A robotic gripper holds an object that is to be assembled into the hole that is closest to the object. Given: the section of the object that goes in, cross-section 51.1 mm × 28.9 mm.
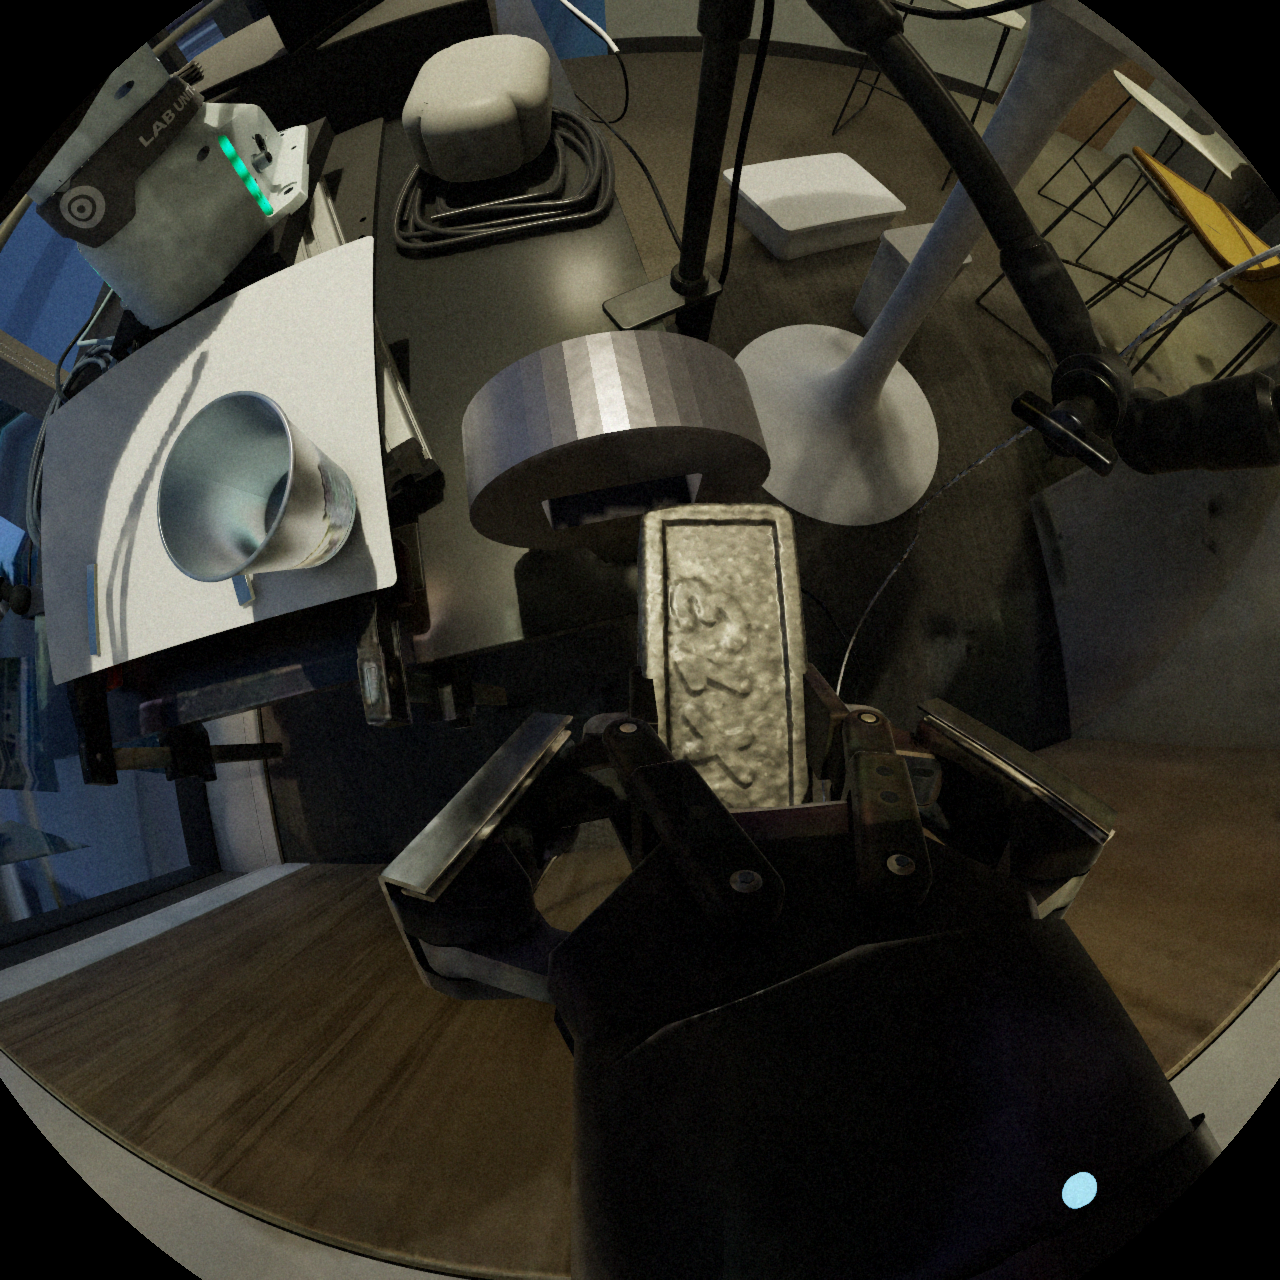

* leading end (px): [711, 516]
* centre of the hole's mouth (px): [622, 502]
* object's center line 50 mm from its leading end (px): [720, 660]
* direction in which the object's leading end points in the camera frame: [-0.02, -0.98, 0.18]
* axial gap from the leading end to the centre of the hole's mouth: 11.9 mm
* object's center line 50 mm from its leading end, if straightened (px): [742, 659]
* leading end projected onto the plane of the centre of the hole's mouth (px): [704, 485]
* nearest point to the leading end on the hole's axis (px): [628, 534]
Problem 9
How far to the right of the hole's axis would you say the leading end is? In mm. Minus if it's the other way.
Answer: +29.6
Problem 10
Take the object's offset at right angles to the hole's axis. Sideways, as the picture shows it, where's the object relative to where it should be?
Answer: Too far right
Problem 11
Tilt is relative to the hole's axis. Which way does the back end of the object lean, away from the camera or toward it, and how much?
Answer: Toward the camera, 6.4 degrees.
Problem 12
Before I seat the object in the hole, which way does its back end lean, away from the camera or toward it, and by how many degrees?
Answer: Toward the camera, by 6.4 degrees.
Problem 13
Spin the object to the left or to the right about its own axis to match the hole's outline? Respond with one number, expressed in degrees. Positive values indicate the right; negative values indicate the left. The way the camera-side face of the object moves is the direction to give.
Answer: -1.3
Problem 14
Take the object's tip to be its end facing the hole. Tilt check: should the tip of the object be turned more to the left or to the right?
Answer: left
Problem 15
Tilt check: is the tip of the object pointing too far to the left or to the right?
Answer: right
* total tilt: 10.8°
